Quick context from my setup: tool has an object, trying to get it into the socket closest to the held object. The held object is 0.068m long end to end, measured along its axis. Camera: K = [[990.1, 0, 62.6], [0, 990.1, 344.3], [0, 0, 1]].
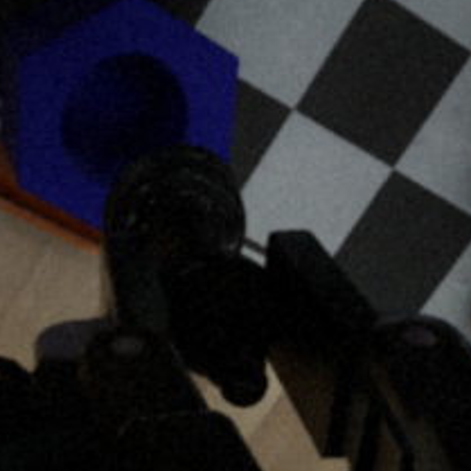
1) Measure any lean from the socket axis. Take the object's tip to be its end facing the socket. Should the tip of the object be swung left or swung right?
It should be swung left.
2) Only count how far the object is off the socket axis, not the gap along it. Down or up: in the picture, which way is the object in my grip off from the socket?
down
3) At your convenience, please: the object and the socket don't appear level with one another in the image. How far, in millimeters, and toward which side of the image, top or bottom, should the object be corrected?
Toward the top, 7.5 mm
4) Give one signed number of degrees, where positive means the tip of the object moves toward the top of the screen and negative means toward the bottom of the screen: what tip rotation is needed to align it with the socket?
-2
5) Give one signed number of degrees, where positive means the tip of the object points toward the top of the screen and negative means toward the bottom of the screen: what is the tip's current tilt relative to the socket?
2
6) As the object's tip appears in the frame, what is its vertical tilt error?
Tip tilted up
